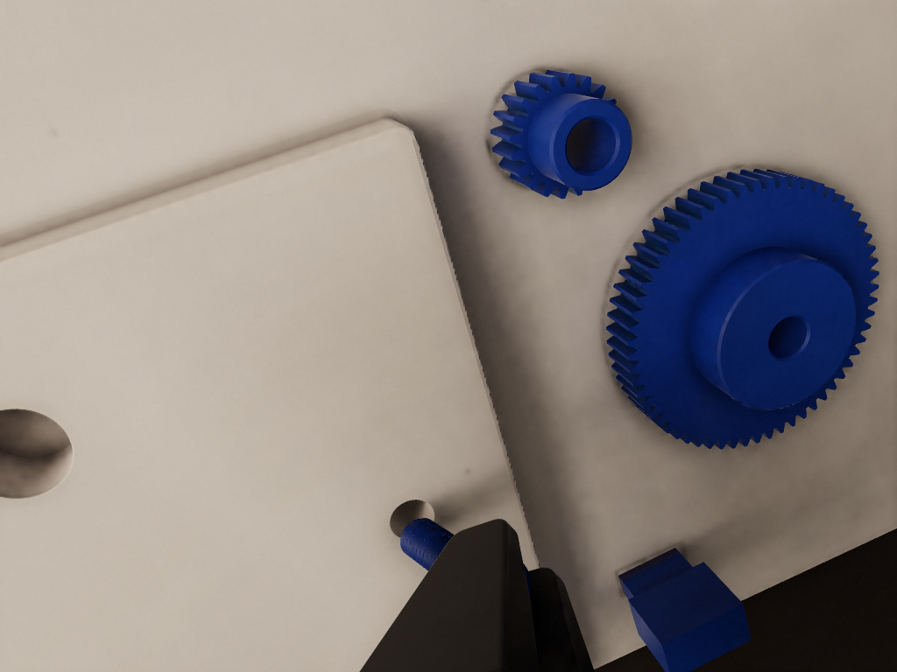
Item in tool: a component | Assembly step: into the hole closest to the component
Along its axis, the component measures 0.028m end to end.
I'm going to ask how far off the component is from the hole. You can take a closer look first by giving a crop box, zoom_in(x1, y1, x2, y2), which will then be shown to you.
zoom_in(350, 480, 460, 590)
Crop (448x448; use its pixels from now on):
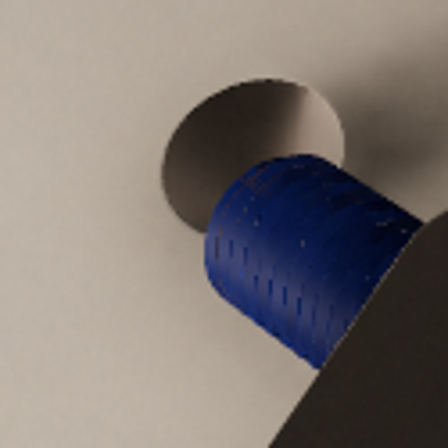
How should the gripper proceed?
Tilt the component's back end 18° left and 5° to the far side, pivoting on its leading end. Move the component 0.5 mm to the near side. Then push it straight in.
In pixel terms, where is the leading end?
(278, 231)
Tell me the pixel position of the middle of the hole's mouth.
(254, 161)
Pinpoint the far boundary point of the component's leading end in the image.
(309, 297)
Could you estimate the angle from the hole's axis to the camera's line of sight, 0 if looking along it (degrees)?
37°
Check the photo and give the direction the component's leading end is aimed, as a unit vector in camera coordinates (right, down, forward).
[-0.53, -0.14, 0.84]
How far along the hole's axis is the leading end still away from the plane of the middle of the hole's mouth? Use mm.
5.1 mm
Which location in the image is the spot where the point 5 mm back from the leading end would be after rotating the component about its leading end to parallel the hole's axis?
(305, 292)
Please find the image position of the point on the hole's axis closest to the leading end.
(280, 220)
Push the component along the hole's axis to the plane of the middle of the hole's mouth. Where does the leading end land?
(252, 172)
